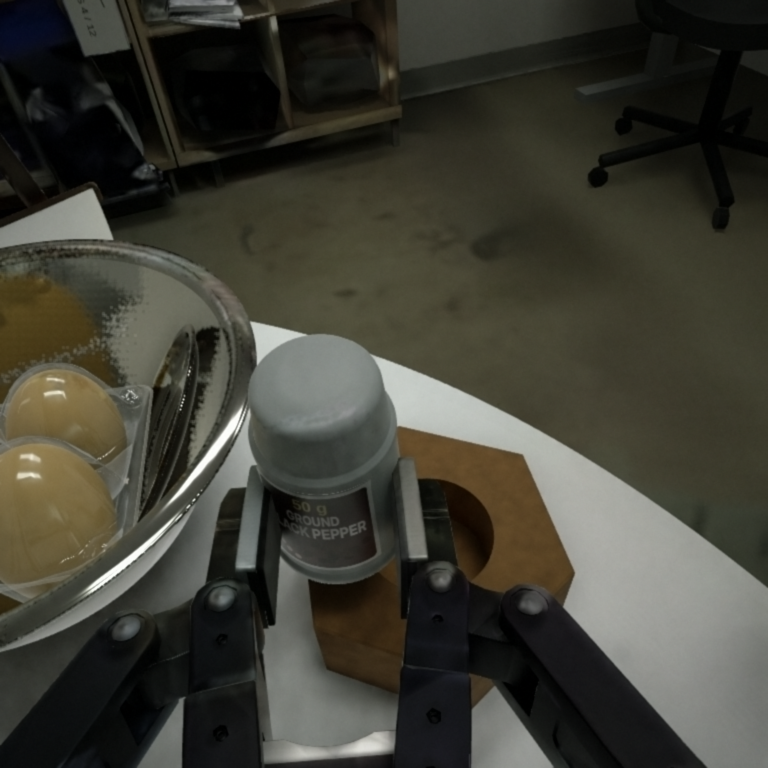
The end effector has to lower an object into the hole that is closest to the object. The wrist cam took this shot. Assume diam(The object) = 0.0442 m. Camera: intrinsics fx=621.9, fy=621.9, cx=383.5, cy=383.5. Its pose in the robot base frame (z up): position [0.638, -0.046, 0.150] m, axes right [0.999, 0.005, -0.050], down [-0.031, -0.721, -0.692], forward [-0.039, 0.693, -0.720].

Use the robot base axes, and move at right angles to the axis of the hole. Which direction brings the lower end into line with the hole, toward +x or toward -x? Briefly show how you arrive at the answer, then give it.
Move to the right ≈ 28.8 mm, along [1.00, 0.08, 0.00]
Move further from the camera ≈ 5.6 mm, along [-0.08, 1.00, 0.00]
x: 28.8 × 1.0 + 5.6 × -0.08 = 28.4 mm
Answer: +x
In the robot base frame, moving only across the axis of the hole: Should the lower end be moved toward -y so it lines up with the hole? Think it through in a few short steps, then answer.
Move to the right ≈ 28.8 mm, along [1.00, 0.08, 0.00]
Move further from the camera ≈ 5.6 mm, along [-0.08, 1.00, 0.00]
y: 28.8 × 0.08 + 5.6 × 1.0 = 7.9 mm
Answer: no
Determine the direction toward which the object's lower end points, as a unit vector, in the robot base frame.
[-0.02, 0.08, -1.00]
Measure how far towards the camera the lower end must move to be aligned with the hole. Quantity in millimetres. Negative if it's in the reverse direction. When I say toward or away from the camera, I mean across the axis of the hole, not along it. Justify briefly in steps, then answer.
Lower end at [340, 516], hole at [428, 531]
Gap along the axis ≈ 23.6 mm
Pushed straight in, it lands at [347, 553]
Its miss has a component of 14.4 px nearer to the camera
Scale that way ≈ 2.58 px/mm
Offset = 14.4 / 2.58 = 5.6 mm
Answer: -5.6
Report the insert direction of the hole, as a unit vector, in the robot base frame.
[0.00, 0.00, -1.00]
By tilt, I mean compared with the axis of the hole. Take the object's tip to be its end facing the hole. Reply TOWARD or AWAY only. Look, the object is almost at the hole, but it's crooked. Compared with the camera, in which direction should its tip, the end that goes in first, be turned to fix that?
TOWARD
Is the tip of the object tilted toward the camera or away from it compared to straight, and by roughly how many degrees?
Away from the camera, 5°
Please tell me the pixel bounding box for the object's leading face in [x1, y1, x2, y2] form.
[270, 457, 410, 585]
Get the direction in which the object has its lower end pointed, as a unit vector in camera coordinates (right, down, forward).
[0.03, 0.63, 0.78]
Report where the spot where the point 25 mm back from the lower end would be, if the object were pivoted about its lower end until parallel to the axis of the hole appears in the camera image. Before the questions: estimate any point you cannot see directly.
[331, 469]
